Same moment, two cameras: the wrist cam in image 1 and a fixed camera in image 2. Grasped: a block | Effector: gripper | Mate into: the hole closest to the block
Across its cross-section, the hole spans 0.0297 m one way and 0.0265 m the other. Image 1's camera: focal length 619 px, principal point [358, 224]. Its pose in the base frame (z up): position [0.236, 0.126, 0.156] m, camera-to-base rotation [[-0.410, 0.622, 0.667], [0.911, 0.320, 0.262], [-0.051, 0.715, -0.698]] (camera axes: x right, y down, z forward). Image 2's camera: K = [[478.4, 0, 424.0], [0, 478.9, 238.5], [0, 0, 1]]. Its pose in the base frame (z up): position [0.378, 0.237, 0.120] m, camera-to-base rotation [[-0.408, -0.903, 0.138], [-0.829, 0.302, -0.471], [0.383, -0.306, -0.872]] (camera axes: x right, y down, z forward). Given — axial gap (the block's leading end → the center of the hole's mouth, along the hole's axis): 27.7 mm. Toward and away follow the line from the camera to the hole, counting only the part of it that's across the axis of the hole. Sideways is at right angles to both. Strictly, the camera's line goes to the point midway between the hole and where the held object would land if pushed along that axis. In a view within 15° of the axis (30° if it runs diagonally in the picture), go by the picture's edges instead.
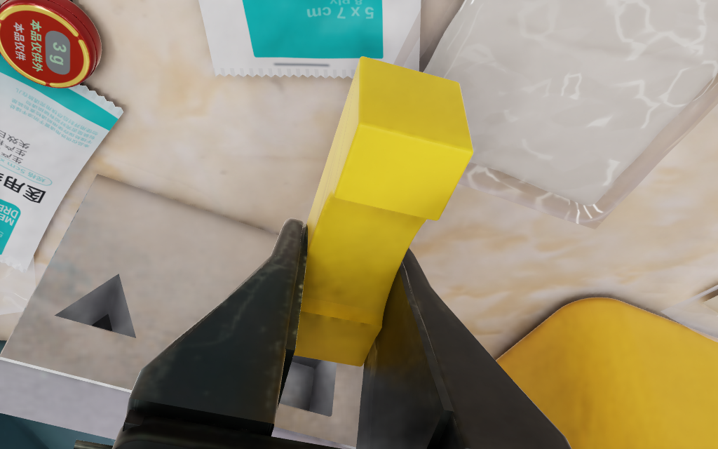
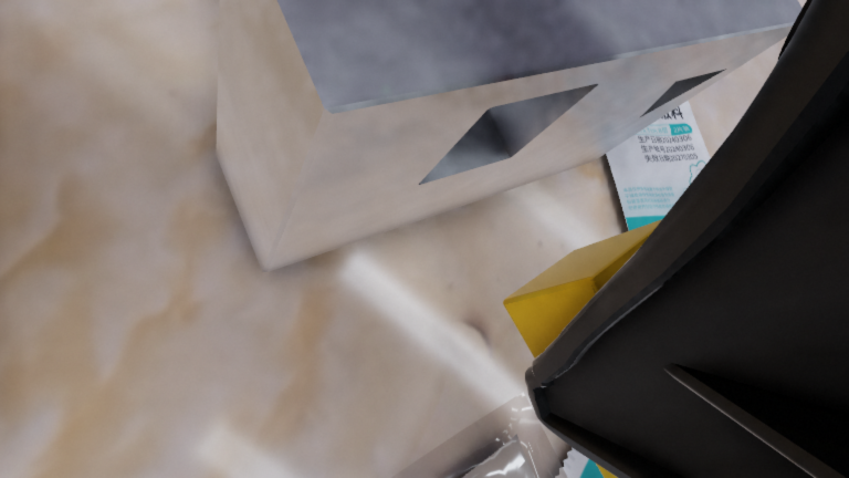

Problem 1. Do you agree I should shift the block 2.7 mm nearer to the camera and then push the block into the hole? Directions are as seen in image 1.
No. That move goes the wrong way. Tilt the block's rear end 8 degrees to the right, pivoting on its leading end. Move the block 2.7 mm further from the camera. Then guide it straight in.
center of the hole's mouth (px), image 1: [297, 363]
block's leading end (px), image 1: [323, 322]
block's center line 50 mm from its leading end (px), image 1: [375, 194]
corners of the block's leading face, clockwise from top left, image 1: [288, 279], [362, 294], [362, 368], [278, 354]
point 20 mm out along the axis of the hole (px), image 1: [320, 331]
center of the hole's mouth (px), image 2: [502, 137]
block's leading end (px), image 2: [580, 260]
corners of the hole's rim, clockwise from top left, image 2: [489, 107], [600, 82], [511, 157], [417, 185]
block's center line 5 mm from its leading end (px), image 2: [594, 284]
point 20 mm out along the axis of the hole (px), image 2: [547, 230]
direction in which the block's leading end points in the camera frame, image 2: [-0.50, -0.86, 0.03]
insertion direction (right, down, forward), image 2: [-0.41, -0.90, 0.14]
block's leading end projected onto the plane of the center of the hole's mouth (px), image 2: [515, 130]
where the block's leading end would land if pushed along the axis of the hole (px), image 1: [290, 367]

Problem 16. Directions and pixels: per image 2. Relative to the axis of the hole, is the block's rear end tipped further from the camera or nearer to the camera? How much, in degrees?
further, 8 degrees

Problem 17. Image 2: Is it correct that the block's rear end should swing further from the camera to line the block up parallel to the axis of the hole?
no
